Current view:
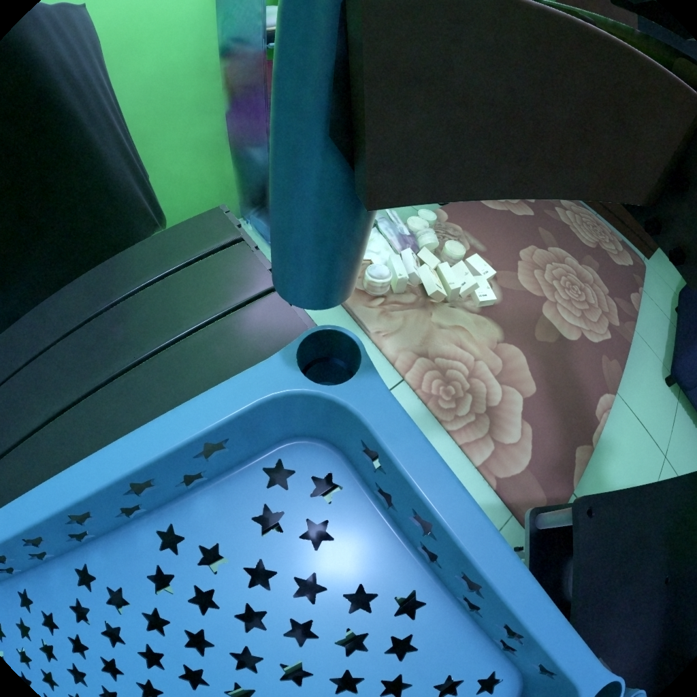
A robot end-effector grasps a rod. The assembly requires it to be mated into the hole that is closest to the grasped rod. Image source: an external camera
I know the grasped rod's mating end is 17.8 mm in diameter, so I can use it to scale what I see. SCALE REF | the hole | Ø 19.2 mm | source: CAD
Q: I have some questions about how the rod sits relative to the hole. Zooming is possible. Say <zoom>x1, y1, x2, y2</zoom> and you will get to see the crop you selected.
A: <zoom>90, 50, 510, 470</zoom>
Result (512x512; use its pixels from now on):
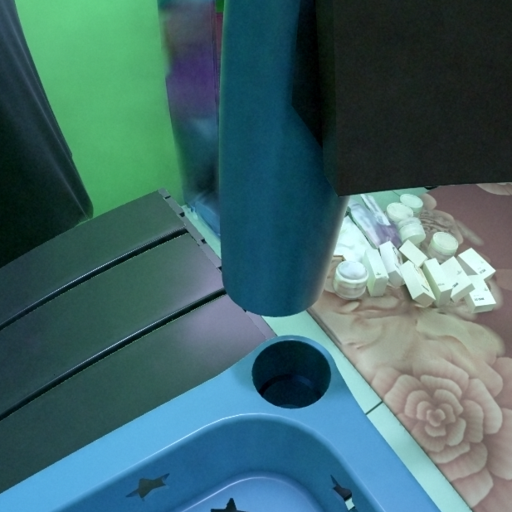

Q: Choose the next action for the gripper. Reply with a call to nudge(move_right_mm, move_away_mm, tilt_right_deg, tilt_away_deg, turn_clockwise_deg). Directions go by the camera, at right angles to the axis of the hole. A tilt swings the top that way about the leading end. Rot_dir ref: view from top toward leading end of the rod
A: nudge(4.4, 1.6, -4, -1, 0)

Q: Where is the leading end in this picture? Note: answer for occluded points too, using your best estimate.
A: (273, 281)

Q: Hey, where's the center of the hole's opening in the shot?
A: (291, 372)

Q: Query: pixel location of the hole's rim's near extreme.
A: (291, 408)

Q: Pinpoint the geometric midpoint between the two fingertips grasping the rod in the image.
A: (294, 30)

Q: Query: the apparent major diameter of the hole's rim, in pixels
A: 79

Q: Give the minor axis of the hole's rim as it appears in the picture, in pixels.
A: 68

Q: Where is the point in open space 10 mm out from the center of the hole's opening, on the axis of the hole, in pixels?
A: (293, 349)

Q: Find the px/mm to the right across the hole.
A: 4.1

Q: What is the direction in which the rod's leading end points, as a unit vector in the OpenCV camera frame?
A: [-0.16, 0.54, 0.83]

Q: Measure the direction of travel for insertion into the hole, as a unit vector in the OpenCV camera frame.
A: [-0.09, 0.52, 0.85]

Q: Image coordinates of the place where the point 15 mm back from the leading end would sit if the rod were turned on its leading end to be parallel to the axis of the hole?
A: (273, 212)

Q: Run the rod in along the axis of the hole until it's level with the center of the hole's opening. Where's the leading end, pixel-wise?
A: (273, 377)
